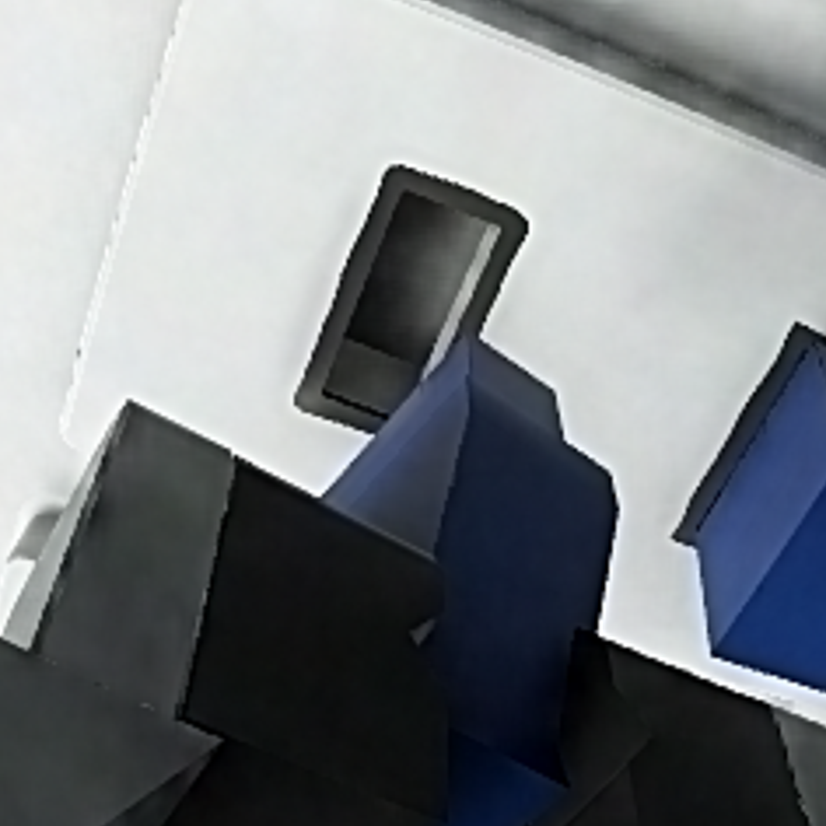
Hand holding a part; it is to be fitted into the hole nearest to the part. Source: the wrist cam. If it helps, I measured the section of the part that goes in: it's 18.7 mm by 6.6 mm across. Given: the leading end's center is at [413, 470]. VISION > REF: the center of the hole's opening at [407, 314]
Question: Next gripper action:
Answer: Tilt the part's rear end 6° to the left and 2° away from the viewer, pivoting on its leading end. Turn it 17° anticlockwise, as seen from its rear end. Move the part 0.0027 m to the left and 0.0051 m away from the viewer. Then guide it straight in.

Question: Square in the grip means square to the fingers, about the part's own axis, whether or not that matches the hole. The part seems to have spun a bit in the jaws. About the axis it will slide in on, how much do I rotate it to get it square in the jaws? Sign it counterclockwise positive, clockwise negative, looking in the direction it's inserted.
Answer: 7°

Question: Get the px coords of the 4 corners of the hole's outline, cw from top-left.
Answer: [402, 187], [504, 227], [412, 430], [318, 394]

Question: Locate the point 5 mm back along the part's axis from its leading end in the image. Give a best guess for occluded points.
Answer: [413, 518]

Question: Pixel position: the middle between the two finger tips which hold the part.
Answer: [421, 660]

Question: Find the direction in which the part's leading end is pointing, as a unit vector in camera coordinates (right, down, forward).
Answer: [-0.06, -0.41, 0.91]

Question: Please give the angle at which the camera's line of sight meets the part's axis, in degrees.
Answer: 33

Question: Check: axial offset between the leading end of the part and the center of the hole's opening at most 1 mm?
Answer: No

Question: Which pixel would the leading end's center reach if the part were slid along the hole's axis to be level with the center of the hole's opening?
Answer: [453, 267]

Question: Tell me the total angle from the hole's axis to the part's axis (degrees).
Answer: 6
